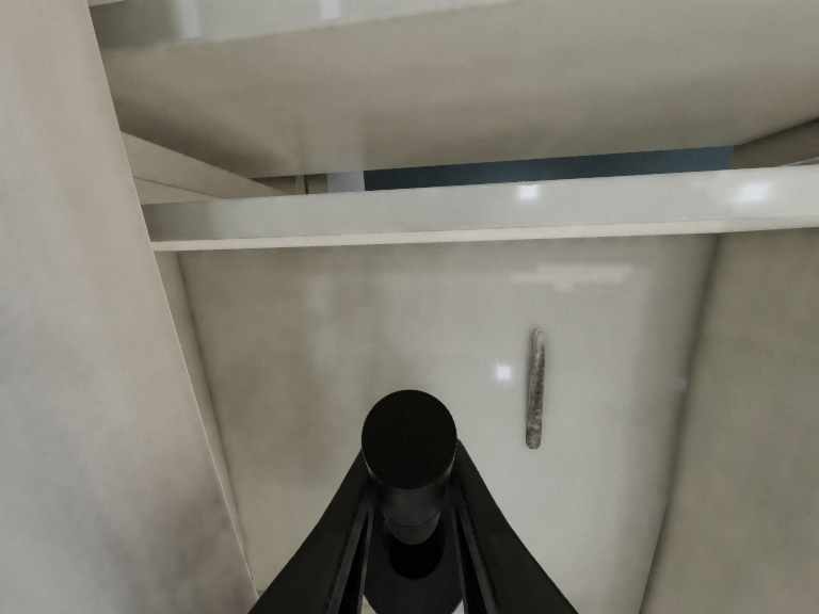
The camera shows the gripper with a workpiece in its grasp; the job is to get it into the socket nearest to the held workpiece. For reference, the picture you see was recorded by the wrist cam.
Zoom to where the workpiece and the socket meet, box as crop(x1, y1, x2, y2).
crop(270, 314, 570, 614)
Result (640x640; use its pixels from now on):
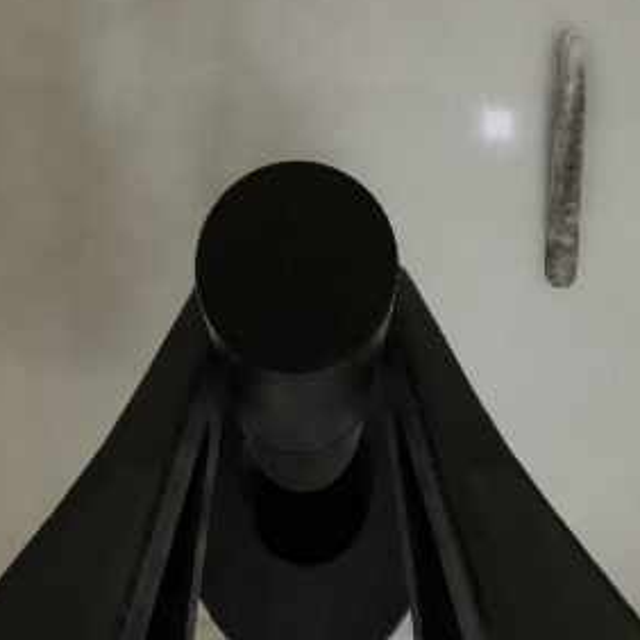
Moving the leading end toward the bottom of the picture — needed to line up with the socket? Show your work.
Leading end at (302, 411), socket at (306, 467)
Gap along the axis ≈ 4.8 mm
Pushed straight in, it lands at (303, 418)
Its miss has a component of 48.5 px toward the top of the picture
Scale that way ≈ 6.23 px/mm
Offset = 48.5 / 6.23 = 7.8 mm
Answer: Yes
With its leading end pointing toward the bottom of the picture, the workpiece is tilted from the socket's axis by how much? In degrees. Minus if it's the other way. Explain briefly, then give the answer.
Leading end at (302, 411)
50 mm back along its center line: (299, 323)
If it were straight, that would be at (293, 309)
The difference has a component of 13.9 px toward the bottom of the picture
At about 7.38 px/mm, that's 13.9 / 7.38 = 1.9 mm
Its rear end leans asin(1.9 / 50) = 2° that way, so its leading end points toward the top of the picture
Answer: -2
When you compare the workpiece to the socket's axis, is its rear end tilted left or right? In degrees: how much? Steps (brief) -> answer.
Leading end at (302, 411)
50 mm back along its center line: (299, 323)
If it were straight, that would be at (293, 309)
The difference has a component of 5.4 px right
At about 6.65 px/mm, that's 5.4 / 6.65 = 0.8 mm
Its rear end leans asin(0.8 / 50) = 1° that way, so its leading end points left
Answer: 1 degree right
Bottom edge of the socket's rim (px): (307, 566)
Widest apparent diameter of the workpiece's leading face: 149 px
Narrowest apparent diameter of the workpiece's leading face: 117 px
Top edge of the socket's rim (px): (305, 385)
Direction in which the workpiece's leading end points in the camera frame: [0.02, 0.77, 0.63]
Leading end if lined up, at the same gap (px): (305, 461)
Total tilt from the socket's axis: 2 degrees
